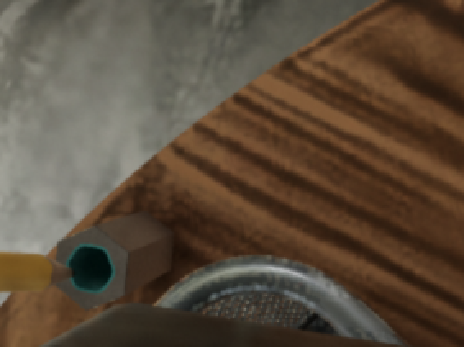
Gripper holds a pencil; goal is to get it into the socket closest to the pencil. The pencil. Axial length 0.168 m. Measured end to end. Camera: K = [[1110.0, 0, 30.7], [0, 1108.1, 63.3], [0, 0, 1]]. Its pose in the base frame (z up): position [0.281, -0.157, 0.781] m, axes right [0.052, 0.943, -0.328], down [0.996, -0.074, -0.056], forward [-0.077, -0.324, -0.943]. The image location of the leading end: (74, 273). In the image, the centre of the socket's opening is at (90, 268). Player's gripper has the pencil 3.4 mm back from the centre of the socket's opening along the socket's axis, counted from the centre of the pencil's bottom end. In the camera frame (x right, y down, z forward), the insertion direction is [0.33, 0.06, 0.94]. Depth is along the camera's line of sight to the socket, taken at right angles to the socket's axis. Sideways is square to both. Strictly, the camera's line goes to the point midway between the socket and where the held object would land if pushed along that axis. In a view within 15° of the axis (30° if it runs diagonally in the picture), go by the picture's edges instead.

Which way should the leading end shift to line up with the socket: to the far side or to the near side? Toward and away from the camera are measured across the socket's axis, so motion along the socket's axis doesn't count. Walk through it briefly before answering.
Leading end at (74, 273), socket at (90, 268)
Gap along the axis ≈ 3.4 mm
Pushed straight in, it lands at (78, 271)
Its miss has a component of 11.7 px to the far side
Scale that way ≈ 4.62 px/mm
Offset = 11.7 / 4.62 = 2.5 mm
=> near side
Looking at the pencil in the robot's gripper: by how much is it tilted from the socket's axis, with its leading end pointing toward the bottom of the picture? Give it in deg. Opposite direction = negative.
9
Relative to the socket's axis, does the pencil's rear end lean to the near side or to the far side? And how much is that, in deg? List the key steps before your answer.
Leading end at (74, 273)
20 mm back along its center line: (29, 272)
If it were straight, that would be at (42, 286)
The difference has a component of 7.4 px to the far side
At about 5.02 px/mm, that's 7.4 / 5.02 = 1.5 mm
Its rear end leans asin(1.5 / 20) = 4° that way, so its leading end points to the near side
=> 4° to the far side
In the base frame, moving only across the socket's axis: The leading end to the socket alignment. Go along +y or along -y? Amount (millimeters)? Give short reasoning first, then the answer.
Move toward the bottom of the picture ≈ 0.4 mm, along [0.94, 0.35, 0.00]
Move to the far side ≈ -2.5 mm, along [0.35, -0.94, 0.00]
y: 0.4 × 0.35 + -2.5 × -0.94 = 2.5 mm
=> 2.5 mm +y
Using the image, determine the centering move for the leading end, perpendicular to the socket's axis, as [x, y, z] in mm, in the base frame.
[-0.5, 2.5, 0.0]
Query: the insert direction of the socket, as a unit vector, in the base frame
[0.00, 0.00, -1.00]
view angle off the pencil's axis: 25°
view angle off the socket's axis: 18°
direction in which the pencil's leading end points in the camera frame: [0.45, 0.17, 0.88]
